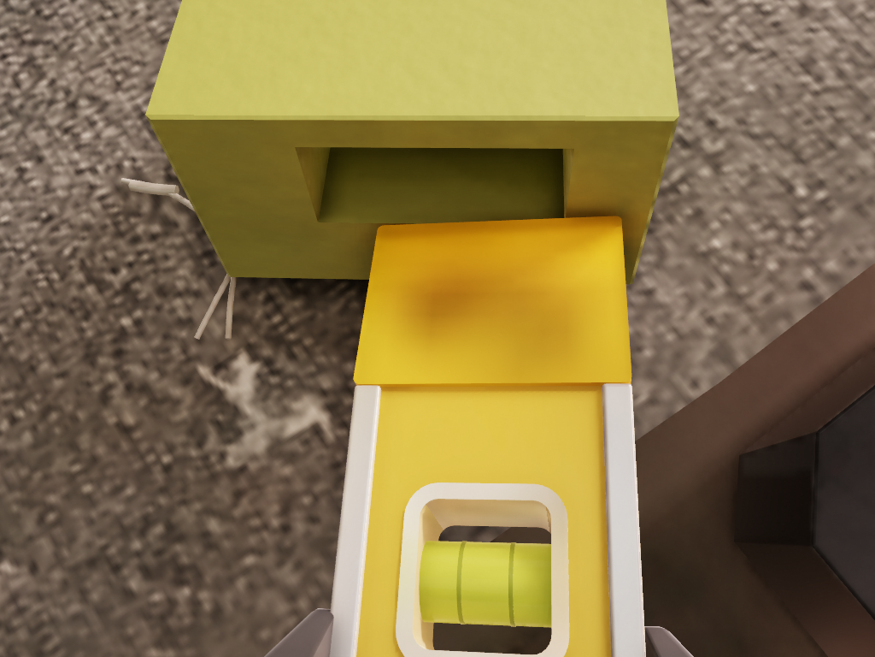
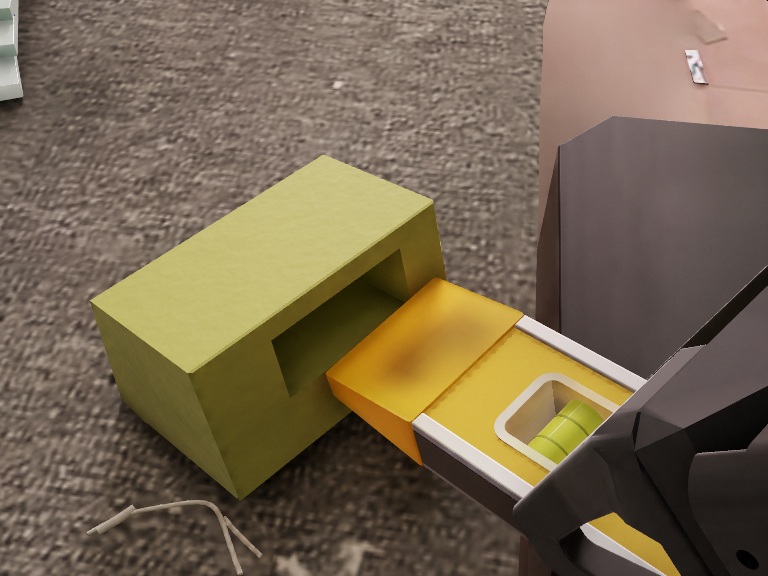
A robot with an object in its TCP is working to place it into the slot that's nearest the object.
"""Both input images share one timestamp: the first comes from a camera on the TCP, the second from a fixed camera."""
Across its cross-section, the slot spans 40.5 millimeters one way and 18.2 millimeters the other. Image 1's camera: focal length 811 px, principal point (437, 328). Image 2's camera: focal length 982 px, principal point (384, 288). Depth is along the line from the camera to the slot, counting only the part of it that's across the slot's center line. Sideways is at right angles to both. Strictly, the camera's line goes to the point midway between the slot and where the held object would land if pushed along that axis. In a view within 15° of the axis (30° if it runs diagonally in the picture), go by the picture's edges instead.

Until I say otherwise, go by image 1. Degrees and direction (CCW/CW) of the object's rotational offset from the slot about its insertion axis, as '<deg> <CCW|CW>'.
5.4 CCW

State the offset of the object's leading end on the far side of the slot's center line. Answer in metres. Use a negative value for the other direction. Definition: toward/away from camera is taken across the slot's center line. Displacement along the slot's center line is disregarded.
0.010

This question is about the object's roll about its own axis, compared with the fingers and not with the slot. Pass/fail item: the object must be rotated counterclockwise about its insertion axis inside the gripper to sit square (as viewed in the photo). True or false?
False

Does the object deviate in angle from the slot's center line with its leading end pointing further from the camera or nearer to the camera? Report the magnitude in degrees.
3.5 degrees nearer

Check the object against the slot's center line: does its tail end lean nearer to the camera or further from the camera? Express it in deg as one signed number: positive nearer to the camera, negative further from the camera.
-3.5

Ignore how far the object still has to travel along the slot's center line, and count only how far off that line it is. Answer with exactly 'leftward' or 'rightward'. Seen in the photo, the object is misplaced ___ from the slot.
rightward

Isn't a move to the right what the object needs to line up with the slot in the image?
No
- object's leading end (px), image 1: (498, 233)
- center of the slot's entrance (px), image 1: (436, 188)
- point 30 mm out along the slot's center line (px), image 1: (422, 361)
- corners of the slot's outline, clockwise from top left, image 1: (294, 147), (574, 148), (564, 225), (317, 222)
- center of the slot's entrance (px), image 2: (345, 321)
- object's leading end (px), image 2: (384, 333)
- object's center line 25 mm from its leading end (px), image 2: (458, 379)
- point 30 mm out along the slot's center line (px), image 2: (436, 373)
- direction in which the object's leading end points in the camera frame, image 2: [-0.69, -0.40, 0.60]
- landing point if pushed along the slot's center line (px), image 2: (382, 333)
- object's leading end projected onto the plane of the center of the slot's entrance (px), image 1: (498, 230)
